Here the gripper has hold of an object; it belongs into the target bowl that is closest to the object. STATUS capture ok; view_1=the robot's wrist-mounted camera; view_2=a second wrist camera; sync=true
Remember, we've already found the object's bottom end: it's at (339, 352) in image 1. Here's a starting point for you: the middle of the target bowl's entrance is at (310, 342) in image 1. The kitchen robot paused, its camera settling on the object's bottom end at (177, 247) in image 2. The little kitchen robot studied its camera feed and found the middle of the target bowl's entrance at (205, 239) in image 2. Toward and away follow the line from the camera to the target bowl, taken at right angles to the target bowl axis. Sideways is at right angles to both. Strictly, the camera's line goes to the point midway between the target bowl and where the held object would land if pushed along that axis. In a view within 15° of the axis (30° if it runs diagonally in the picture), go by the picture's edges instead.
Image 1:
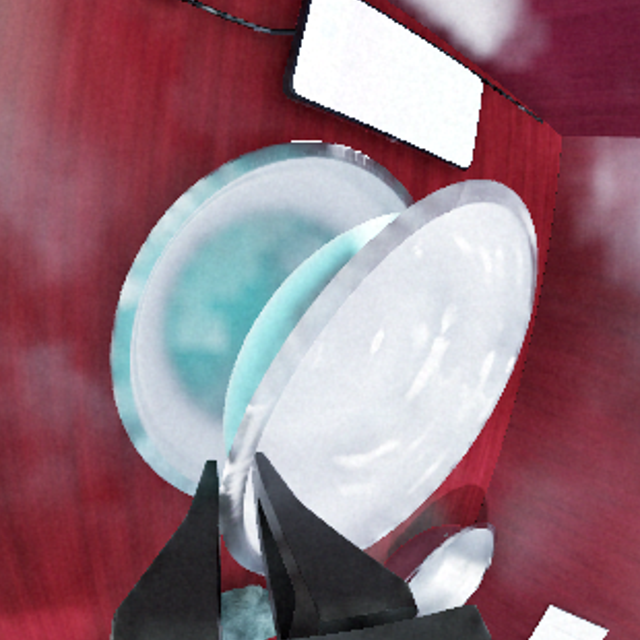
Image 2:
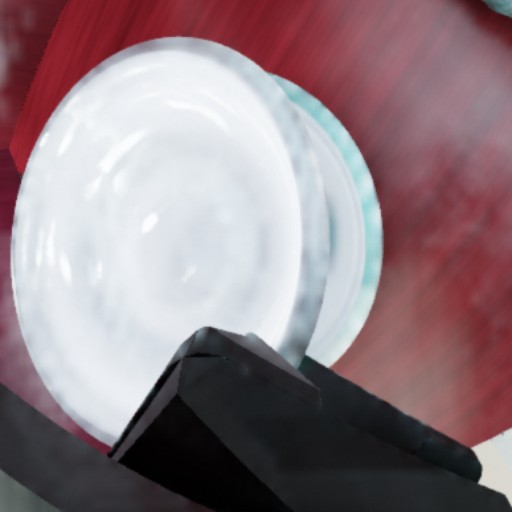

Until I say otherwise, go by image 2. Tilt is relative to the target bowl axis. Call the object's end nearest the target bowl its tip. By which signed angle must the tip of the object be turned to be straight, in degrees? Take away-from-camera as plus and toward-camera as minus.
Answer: -5°
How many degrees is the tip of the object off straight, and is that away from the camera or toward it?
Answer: 5°, away from the camera
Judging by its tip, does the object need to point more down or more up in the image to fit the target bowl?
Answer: up
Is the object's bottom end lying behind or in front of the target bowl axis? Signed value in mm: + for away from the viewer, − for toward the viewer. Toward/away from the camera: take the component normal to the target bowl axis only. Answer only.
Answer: +2
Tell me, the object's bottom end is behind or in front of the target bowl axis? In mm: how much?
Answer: Behind, 2 mm
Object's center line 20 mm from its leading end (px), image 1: (371, 374)
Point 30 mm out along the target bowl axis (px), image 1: (351, 363)
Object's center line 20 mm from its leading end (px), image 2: (150, 245)
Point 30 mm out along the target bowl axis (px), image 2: (168, 248)
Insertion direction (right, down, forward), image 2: [0.60, -0.16, 0.78]
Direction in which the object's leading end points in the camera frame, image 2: [0.58, 0.05, 0.82]
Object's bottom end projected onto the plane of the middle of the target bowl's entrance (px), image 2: (202, 241)
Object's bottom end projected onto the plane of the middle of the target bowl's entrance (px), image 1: (311, 338)
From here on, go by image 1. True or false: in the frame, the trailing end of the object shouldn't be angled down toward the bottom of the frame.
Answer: True
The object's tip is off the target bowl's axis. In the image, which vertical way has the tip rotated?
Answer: Up
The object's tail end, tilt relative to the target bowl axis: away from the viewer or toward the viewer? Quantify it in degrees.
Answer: Away, 11°
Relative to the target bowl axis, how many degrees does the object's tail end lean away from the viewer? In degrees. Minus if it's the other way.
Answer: +11
